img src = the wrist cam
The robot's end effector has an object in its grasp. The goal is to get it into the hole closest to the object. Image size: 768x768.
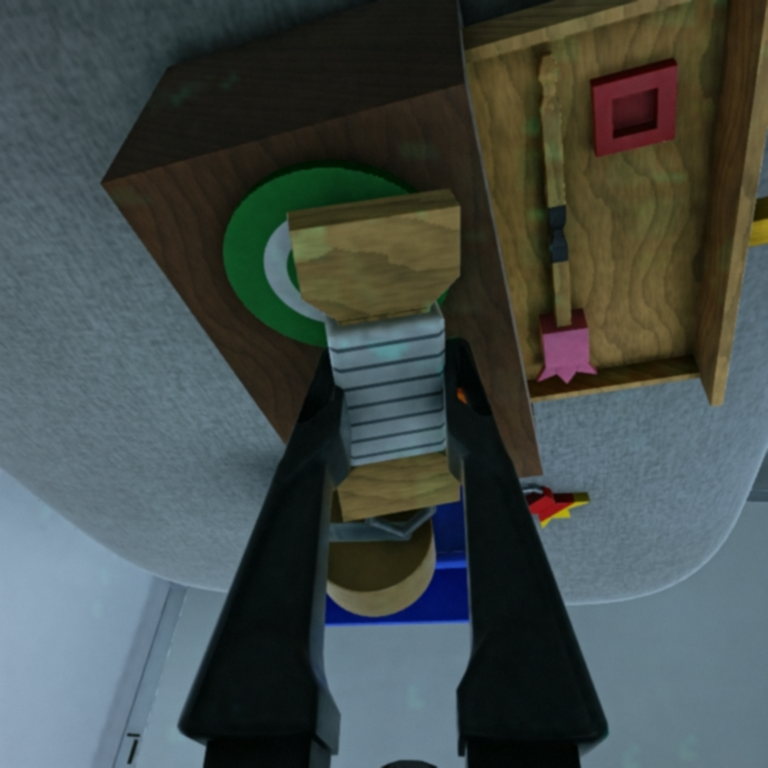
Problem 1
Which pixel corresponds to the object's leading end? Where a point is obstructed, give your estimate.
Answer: (402, 536)
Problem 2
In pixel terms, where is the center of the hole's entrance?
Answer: (369, 531)
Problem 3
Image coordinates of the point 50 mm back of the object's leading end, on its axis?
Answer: (390, 400)
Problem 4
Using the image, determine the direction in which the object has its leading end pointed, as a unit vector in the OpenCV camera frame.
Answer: [0.08, 0.76, 0.65]
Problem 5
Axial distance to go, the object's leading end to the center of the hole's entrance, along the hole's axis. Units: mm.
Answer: 1.4 mm
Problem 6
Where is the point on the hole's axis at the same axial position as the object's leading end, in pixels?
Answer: (368, 529)
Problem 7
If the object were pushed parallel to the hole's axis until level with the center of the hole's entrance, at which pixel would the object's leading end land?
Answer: (403, 538)
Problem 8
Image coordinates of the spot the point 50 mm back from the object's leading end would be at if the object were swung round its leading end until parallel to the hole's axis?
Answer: (382, 428)
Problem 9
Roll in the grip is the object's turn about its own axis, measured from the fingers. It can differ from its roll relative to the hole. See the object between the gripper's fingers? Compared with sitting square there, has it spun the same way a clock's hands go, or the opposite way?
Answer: It has spun the opposite way to a clock's hands, by 11°.
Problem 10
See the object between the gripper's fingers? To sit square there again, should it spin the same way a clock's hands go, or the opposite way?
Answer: It should spin the same way as a clock's hands, by 11°.
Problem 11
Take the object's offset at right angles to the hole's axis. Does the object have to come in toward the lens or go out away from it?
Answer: out
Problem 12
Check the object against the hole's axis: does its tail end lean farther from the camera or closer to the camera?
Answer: farther
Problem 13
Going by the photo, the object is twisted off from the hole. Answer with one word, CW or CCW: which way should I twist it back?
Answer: CW
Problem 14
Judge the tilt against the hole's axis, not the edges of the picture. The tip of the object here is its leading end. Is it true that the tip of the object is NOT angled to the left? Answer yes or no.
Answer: no
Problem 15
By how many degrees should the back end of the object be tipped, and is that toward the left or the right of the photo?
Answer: 4°, toward the left.
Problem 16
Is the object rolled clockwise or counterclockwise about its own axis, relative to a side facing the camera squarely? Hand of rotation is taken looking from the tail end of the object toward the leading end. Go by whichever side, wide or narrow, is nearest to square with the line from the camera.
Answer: counterclockwise
